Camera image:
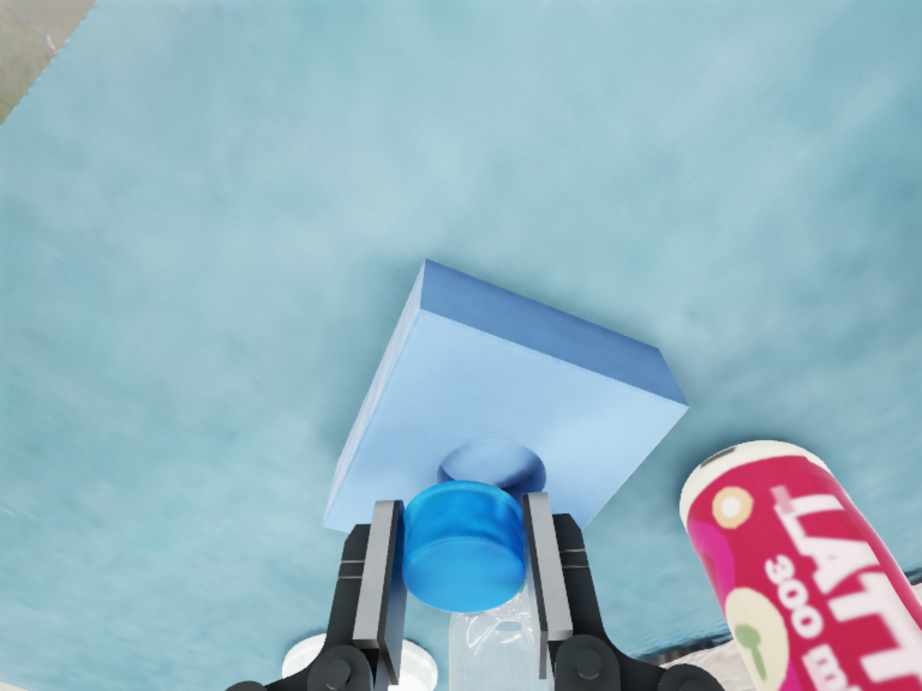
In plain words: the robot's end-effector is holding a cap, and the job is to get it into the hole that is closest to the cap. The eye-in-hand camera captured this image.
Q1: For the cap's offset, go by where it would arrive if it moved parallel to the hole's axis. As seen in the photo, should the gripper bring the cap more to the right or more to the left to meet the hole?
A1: It should bring it more to the right.
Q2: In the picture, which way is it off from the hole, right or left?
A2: left
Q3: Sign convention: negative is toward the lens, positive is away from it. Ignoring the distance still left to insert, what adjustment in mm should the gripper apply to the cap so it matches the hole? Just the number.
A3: 7
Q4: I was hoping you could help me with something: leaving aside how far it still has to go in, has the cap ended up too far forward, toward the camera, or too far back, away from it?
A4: forward
